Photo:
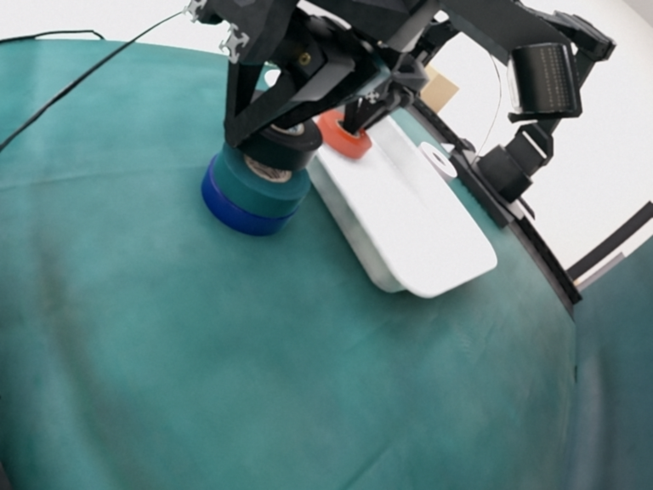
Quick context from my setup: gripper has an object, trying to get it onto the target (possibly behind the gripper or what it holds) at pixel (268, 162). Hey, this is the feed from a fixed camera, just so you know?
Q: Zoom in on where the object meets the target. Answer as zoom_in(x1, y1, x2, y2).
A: zoom_in(180, 80, 340, 240)
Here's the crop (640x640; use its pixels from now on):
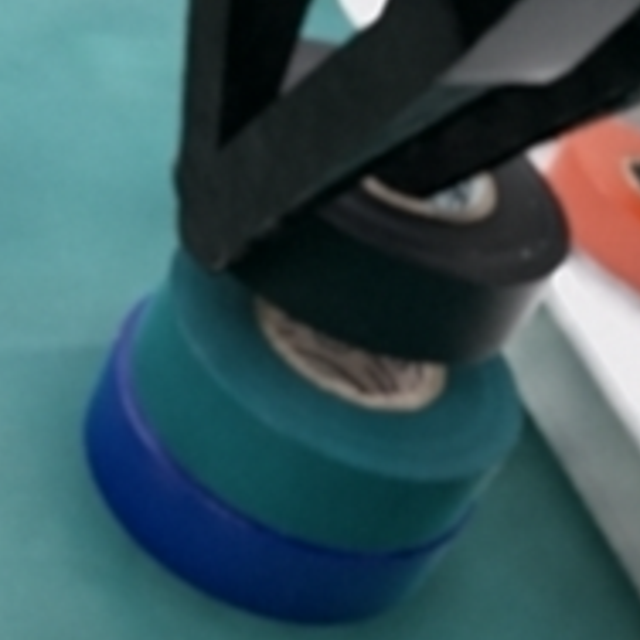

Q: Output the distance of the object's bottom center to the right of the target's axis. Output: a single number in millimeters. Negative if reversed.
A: -10

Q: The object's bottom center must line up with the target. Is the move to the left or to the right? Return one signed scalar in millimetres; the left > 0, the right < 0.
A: -10

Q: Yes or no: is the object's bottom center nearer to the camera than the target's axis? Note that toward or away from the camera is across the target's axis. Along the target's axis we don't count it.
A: No

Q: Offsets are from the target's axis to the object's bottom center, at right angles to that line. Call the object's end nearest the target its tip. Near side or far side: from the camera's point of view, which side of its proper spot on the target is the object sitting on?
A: Far side
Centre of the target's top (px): (353, 331)
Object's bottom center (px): (351, 231)
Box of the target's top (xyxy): [169, 206, 523, 478]
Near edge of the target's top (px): (295, 437)
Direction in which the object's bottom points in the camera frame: [-0.54, 0.58, 0.62]
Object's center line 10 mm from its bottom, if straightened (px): (377, 188)
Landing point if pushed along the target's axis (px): (324, 277)
